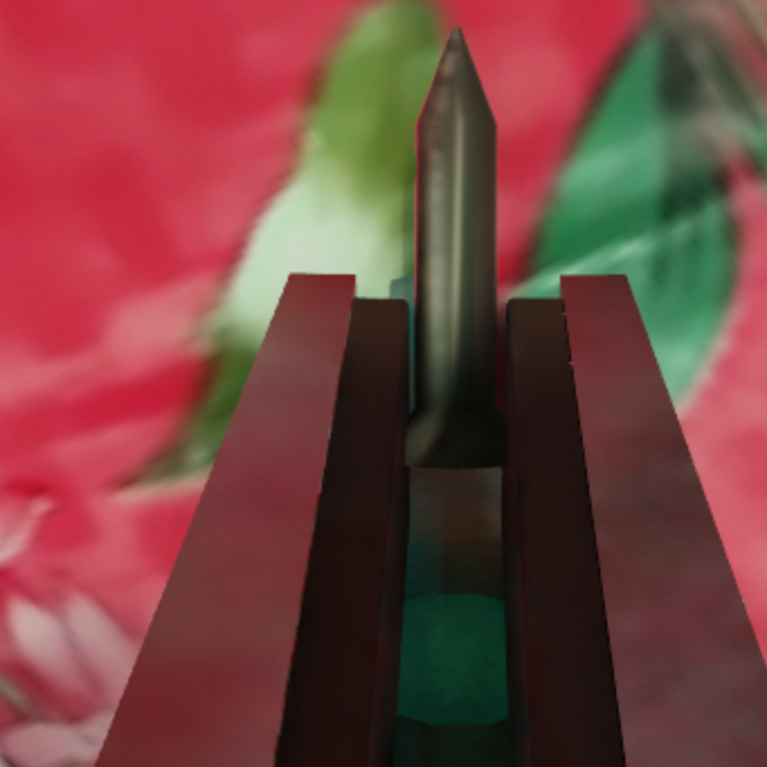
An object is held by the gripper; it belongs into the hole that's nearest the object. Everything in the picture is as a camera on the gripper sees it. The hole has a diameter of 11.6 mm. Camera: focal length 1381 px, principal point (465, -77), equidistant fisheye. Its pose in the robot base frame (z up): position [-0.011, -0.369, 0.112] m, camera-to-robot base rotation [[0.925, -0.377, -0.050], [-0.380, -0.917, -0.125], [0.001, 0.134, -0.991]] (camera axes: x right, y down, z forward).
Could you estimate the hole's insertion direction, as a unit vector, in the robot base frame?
[-0.39, -0.92, 0.00]
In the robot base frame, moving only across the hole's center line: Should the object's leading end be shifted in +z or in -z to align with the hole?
+z
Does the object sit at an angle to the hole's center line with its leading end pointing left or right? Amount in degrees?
1 deg right
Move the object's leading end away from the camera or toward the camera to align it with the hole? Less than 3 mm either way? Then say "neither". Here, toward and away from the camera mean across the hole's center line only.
Toward
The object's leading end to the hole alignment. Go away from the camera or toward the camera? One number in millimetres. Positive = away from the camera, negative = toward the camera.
-9
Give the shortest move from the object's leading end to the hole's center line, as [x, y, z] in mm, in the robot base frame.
[0.1, -0.1, 9.3]
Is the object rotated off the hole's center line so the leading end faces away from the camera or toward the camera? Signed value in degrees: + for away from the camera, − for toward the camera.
-21
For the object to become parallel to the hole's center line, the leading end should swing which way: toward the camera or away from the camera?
Away
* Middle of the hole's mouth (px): (456, 655)
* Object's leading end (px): (456, 457)
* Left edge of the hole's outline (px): (343, 652)
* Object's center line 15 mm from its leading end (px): (456, 190)
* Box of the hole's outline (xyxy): [343, 594, 568, 724]
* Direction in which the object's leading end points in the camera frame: [0.00, 0.97, -0.22]
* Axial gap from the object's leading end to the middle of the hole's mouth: 7 mm
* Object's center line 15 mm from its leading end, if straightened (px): (460, 205)
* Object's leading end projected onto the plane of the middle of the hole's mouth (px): (454, 558)
